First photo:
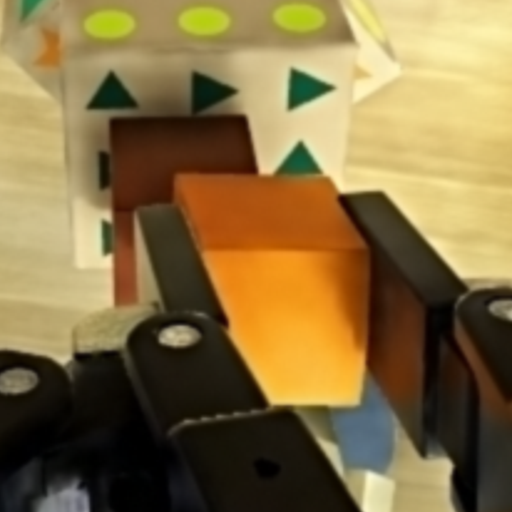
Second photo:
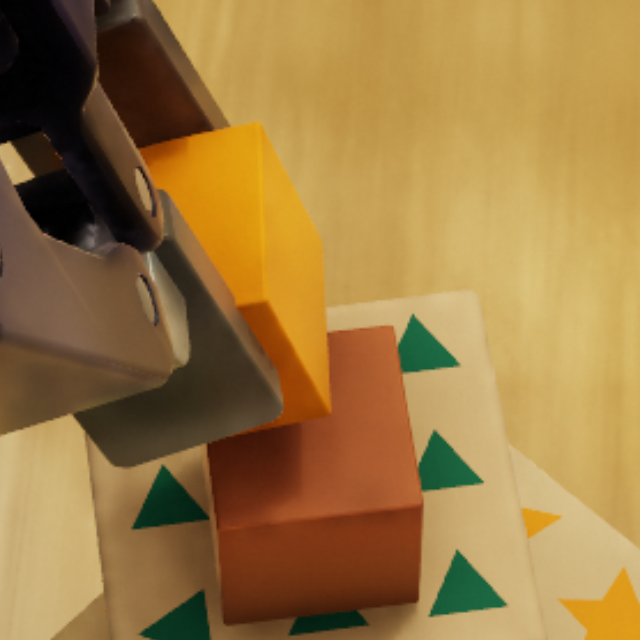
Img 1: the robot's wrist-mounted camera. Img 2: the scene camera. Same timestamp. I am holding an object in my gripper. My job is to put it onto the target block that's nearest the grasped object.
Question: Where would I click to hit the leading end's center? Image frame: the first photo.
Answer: [246, 244]

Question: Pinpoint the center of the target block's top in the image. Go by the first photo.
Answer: [188, 262]

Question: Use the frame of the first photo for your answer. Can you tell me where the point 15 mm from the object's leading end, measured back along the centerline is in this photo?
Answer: [266, 291]

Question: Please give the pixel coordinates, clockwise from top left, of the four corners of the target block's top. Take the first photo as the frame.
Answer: [111, 209], [267, 206], [259, 311], [113, 314]

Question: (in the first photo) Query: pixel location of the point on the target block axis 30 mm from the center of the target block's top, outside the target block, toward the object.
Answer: [204, 408]

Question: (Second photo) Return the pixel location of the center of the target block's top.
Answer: [307, 424]

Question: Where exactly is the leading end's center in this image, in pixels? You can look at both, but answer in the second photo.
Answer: [226, 348]

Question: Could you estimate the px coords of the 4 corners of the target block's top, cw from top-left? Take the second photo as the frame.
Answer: [192, 344], [394, 321], [425, 506], [216, 531]

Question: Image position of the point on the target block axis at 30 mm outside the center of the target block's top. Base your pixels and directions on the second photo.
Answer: [306, 289]

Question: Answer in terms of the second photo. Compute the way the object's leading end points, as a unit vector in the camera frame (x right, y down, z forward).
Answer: [0.27, 0.54, 0.80]

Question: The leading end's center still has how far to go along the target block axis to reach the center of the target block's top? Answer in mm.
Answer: 4.9 mm

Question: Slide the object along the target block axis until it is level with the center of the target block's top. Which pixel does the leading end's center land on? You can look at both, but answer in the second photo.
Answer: [227, 369]

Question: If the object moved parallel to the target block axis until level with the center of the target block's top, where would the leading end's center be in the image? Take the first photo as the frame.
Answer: [242, 224]

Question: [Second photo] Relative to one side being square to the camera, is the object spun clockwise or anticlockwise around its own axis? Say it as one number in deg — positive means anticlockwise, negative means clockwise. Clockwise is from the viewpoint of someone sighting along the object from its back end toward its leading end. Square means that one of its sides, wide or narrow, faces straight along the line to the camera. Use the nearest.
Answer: -24

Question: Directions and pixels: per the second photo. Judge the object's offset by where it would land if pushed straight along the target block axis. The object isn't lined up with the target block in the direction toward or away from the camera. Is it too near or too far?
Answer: Too far

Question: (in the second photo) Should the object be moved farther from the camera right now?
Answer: No

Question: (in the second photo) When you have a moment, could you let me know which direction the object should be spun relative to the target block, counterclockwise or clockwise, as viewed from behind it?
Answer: Counterclockwise

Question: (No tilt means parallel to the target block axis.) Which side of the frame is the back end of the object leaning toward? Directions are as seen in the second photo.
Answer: Left

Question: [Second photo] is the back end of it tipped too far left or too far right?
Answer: left

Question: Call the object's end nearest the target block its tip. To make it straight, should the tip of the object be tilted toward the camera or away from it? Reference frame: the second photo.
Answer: The tip should be tilted 3° away from the camera.

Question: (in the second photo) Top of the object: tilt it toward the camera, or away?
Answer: Toward

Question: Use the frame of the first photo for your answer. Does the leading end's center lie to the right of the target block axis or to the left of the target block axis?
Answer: right

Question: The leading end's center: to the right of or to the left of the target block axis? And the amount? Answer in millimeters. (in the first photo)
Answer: 10.0 mm right
